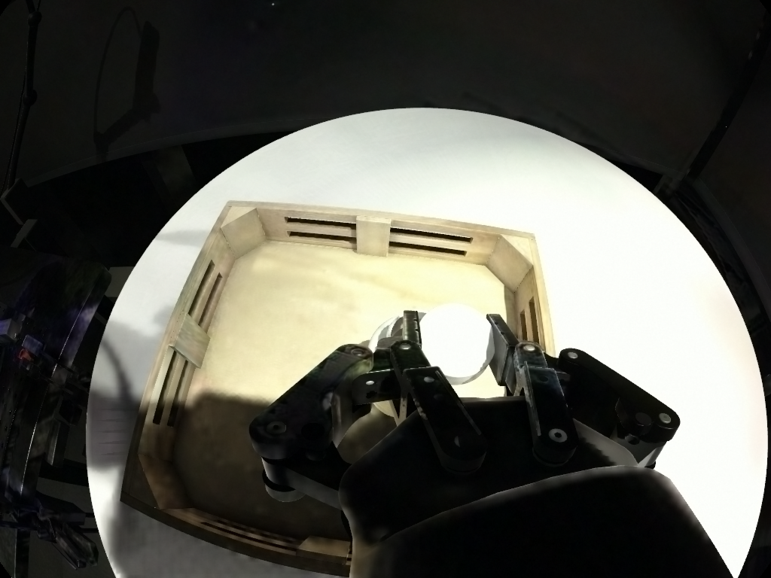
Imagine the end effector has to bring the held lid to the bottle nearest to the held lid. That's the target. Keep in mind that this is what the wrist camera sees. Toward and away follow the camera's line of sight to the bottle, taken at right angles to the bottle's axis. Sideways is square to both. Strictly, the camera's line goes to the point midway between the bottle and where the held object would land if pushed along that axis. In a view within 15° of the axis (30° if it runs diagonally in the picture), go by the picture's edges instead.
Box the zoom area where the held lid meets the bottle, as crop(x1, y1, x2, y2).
crop(340, 260, 560, 480)
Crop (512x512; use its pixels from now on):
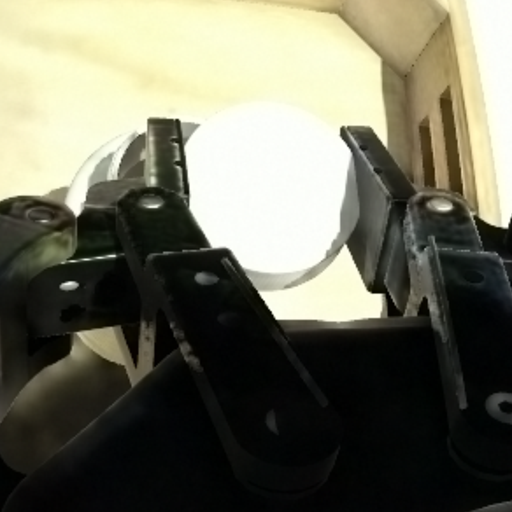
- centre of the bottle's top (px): [186, 181]
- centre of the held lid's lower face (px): [261, 204]
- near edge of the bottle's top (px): [153, 245]
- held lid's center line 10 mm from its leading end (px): [270, 184]
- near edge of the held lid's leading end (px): [225, 283]
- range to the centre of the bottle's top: 17.3 cm
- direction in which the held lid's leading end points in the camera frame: [0.00, 0.57, 0.82]
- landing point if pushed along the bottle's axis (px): [254, 215]

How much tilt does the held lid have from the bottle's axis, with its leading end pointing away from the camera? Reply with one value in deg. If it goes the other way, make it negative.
-1

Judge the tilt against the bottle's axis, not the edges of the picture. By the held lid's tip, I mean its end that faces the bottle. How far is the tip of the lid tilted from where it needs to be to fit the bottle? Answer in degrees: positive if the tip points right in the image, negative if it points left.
+3°

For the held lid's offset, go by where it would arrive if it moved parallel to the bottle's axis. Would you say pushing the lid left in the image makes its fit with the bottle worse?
No

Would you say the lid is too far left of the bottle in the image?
No
